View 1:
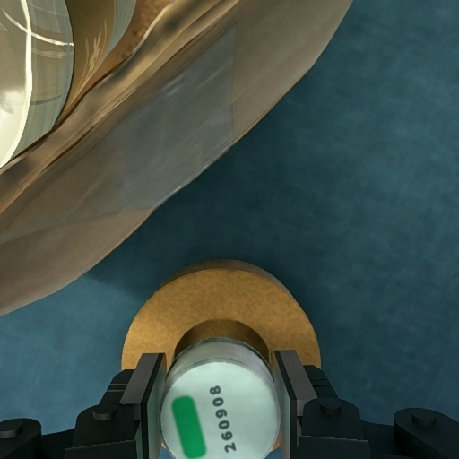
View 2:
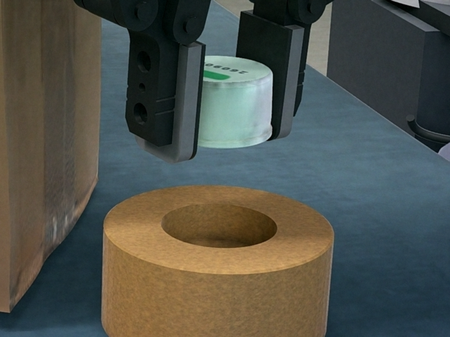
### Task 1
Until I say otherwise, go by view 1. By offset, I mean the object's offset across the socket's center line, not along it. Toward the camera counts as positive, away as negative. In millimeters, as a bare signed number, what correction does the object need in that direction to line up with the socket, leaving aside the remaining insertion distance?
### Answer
-2.9

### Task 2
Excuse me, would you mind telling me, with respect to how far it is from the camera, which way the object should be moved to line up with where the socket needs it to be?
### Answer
Farther from the camera
